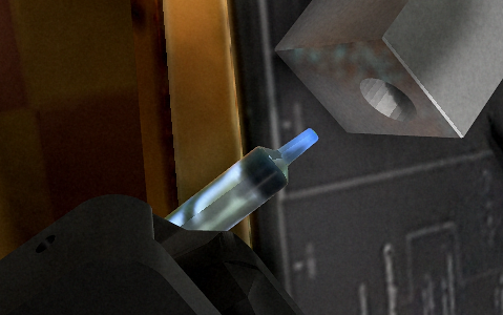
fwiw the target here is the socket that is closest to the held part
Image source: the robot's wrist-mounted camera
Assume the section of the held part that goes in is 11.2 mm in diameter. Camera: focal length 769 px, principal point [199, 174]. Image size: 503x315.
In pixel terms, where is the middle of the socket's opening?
[387, 100]
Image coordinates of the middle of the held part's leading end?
[314, 132]
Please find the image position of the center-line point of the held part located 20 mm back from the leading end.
[246, 185]
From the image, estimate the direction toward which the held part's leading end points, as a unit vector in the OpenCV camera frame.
[0.79, -0.61, -0.01]
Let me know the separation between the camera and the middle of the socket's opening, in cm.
18.9 cm
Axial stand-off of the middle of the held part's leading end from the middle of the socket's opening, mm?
17.8 mm
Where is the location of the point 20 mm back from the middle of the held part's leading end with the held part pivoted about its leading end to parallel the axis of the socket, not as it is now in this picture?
[265, 200]
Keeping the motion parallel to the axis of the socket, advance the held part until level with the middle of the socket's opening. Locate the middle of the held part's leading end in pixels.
[356, 76]
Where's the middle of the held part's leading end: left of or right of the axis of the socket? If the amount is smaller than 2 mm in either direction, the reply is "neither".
left
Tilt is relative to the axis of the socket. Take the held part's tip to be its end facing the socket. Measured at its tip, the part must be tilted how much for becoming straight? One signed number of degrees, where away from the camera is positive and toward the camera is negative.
+13°
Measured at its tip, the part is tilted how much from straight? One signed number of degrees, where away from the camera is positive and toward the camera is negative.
-13°
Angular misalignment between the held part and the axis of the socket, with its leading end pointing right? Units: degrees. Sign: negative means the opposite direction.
17
